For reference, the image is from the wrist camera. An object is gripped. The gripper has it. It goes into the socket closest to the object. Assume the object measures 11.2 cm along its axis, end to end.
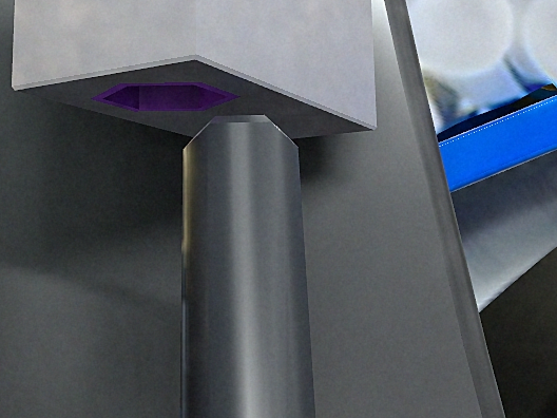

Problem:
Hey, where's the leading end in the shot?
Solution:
(240, 137)
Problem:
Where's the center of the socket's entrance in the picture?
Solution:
(164, 97)
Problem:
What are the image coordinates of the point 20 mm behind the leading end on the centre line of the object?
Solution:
(243, 262)
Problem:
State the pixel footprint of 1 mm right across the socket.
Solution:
6.2
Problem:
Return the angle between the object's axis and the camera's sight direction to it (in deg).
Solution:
59.2
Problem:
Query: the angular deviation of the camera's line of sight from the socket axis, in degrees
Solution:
77.6
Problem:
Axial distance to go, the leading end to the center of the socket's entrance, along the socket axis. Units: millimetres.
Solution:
7.8 mm
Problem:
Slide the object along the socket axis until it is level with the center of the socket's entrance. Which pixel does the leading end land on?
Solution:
(239, 86)
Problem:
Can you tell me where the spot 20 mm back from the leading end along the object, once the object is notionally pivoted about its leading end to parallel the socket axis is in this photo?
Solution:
(241, 272)
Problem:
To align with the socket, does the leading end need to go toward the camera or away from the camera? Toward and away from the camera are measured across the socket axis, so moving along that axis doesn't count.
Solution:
away
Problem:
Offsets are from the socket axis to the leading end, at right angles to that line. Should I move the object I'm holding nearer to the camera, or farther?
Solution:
I should move it farther.
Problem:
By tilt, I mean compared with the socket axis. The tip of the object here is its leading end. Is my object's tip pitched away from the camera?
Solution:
Yes.
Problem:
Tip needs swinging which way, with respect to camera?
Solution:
Toward the camera.
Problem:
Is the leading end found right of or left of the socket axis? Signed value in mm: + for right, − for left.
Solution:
11.6
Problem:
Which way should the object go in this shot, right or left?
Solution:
It should go left.
